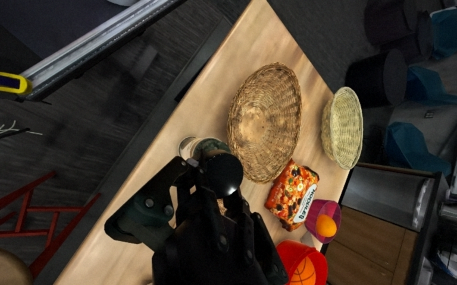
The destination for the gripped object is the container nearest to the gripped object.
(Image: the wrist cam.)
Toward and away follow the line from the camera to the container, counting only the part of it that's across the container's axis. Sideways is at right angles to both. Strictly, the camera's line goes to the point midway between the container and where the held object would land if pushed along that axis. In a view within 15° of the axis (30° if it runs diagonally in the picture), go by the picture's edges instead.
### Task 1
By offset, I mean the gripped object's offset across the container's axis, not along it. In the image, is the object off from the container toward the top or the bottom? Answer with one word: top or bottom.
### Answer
bottom
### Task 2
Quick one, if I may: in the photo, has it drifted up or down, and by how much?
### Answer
Down, 14.4 mm
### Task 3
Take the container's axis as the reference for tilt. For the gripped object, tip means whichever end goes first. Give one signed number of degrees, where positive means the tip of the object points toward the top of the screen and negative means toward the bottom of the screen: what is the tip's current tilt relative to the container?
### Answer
9
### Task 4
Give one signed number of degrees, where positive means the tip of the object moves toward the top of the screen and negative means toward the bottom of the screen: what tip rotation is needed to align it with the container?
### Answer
-9
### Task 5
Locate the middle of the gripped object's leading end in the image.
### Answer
(216, 170)
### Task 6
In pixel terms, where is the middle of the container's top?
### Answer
(216, 157)
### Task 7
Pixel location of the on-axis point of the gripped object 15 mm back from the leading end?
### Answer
(221, 175)
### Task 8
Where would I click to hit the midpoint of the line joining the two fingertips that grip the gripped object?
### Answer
(214, 166)
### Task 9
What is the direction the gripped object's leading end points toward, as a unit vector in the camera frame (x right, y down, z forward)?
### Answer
[-0.38, -0.17, 0.91]
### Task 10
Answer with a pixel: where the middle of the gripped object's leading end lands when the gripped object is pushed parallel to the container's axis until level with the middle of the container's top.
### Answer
(211, 168)
